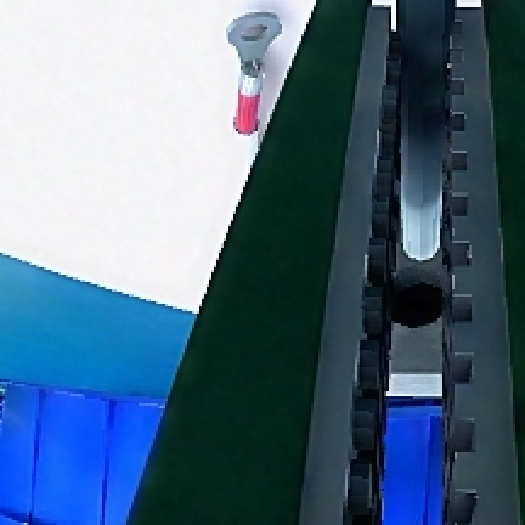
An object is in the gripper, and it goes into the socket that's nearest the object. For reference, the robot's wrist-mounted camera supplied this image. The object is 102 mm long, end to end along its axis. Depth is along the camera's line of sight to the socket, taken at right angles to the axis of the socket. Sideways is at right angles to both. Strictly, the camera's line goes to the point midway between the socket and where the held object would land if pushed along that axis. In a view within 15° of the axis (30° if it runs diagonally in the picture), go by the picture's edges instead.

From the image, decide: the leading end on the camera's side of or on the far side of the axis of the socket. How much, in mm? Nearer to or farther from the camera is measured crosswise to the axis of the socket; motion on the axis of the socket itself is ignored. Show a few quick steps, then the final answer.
Leading end at [421, 246], socket at [414, 296]
Gap along the axis ≈ 14.8 mm
Pushed straight in, it lands at [431, 276]
Its miss has a component of 13.1 px away from the camera
Scale that way ≈ 5.5 px/mm
Offset = 13.1 / 5.5 = 2.4 mm
Answer: 2.4 mm to the far side
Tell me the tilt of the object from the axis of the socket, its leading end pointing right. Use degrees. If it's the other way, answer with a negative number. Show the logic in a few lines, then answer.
Leading end at [421, 246]
50 mm back along its center line: [424, 56]
If it were straight, that would be at [360, 62]
The difference has a component of 62.4 px right
At about 10.33 px/mm, that's 62.4 / 10.33 = 6.0 mm
Its rear end leans asin(6.0 / 50) = 7° that way, so its leading end points left
Answer: -7
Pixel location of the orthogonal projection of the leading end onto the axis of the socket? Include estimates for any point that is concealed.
[402, 268]
